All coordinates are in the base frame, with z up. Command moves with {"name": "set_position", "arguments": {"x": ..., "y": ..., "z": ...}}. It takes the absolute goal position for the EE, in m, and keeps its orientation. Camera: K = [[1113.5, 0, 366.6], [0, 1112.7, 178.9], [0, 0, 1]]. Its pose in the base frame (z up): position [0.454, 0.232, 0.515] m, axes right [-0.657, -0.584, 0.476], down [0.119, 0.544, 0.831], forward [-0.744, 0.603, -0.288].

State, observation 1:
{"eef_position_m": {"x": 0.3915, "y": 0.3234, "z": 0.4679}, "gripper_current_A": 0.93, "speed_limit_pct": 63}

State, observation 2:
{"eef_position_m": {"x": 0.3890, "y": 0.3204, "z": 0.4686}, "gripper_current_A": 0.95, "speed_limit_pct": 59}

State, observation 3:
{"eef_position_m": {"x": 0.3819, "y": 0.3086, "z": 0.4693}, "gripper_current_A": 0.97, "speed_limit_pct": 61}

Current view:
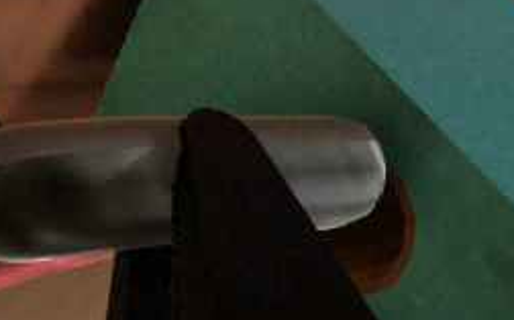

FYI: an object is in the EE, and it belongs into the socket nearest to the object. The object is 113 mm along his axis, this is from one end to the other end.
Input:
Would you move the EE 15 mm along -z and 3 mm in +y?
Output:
{"name": "set_position", "arguments": {"x": 0.3819, "y": 0.3116, "z": 0.4543}}
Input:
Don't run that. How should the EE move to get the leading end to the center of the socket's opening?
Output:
{"name": "set_position", "arguments": {"x": 0.3769, "y": 0.3168, "z": 0.4720}}
